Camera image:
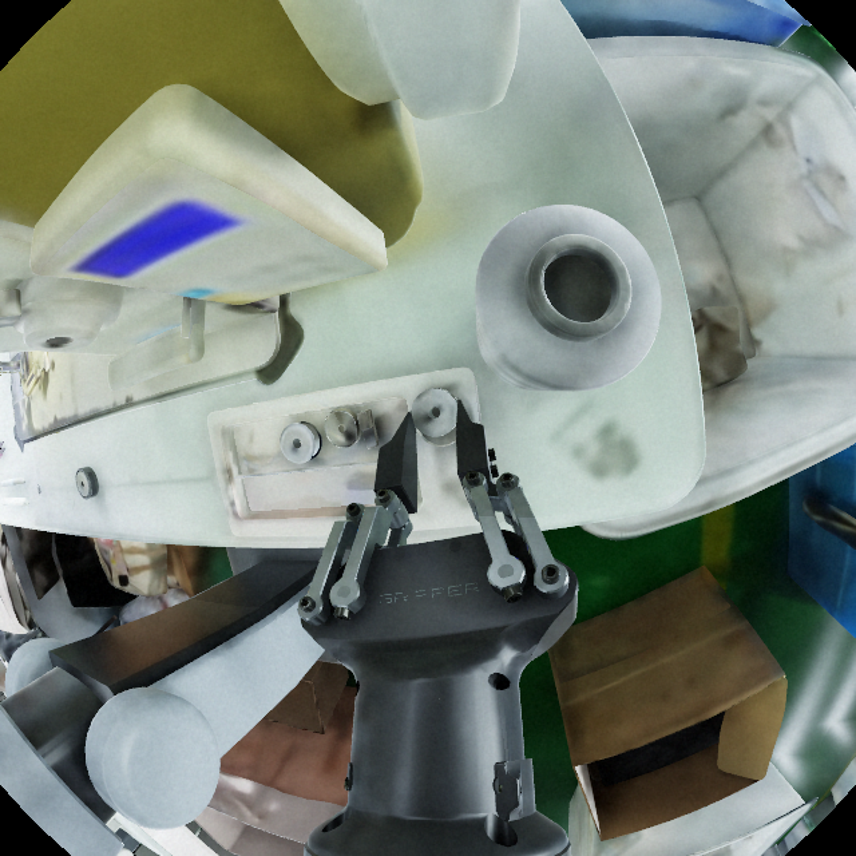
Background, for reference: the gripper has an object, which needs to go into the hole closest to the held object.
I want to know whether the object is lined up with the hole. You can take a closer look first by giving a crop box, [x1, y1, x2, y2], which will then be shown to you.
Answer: [360, 340, 500, 480]
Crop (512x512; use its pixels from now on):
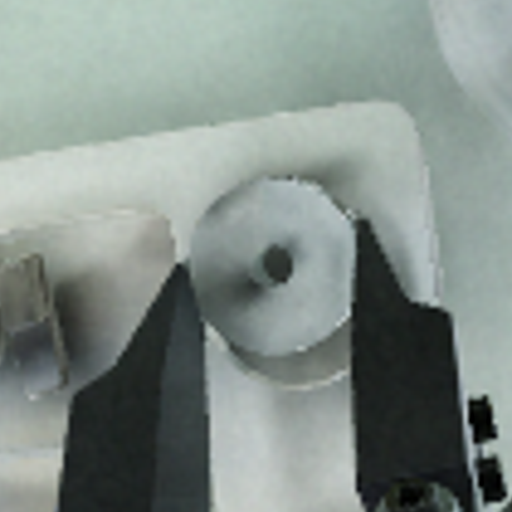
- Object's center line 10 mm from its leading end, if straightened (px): x=274, y=268
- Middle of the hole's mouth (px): x=292, y=301

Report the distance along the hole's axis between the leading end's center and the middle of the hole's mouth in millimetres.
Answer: Can't tell exactly when looking along the axis: about 0 to 4 mm. A side view would settle it.
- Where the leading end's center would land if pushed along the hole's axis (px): x=284, y=261

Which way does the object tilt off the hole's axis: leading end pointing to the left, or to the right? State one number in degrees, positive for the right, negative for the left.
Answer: 1

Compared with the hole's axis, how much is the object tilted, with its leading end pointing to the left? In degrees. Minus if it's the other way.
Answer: -1
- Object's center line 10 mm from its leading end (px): x=273, y=266
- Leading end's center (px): x=283, y=262

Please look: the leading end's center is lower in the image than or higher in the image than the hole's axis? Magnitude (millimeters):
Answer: 6.1 mm higher

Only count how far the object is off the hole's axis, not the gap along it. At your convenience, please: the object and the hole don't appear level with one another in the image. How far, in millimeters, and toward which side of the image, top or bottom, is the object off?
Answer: Toward the top, 6.1 mm
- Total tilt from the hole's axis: 2°
